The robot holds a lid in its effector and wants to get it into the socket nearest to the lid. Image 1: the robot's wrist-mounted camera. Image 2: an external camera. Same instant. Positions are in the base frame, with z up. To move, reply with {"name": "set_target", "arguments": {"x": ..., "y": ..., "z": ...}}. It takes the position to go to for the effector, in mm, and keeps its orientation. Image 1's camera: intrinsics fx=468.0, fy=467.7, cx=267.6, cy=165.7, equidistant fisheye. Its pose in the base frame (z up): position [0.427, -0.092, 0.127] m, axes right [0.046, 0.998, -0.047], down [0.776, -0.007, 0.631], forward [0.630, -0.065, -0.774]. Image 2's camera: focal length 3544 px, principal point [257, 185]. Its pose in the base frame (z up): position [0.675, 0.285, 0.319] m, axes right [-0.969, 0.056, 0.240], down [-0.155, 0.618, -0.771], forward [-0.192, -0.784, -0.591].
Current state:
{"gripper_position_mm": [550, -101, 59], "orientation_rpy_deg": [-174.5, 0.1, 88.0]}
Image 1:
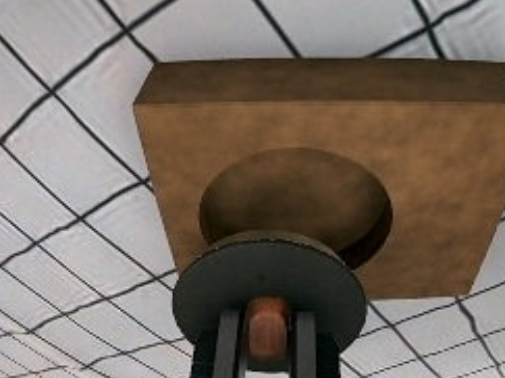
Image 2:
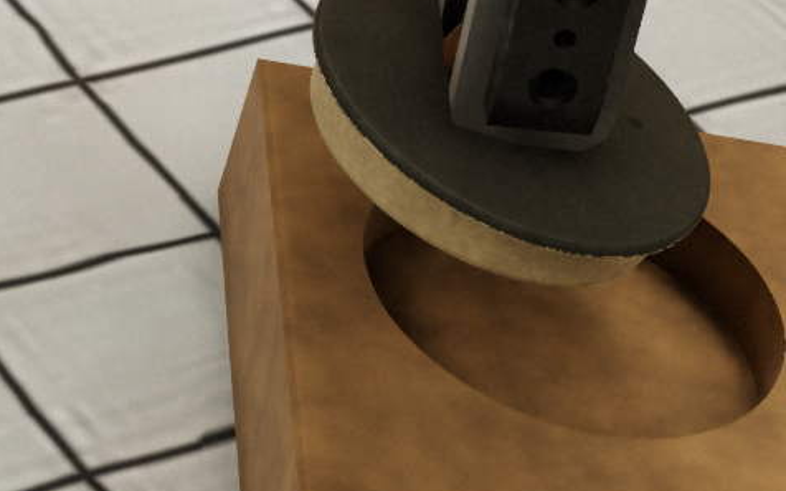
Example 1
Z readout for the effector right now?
59 mm

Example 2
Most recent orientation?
[-174.5, 0.1, 88.0]

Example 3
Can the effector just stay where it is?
{"name": "set_target", "arguments": {"x": 550, "y": -101, "z": 59}}

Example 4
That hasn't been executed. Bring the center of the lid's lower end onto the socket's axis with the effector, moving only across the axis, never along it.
{"name": "set_target", "arguments": {"x": 533, "y": -93, "z": 59}}
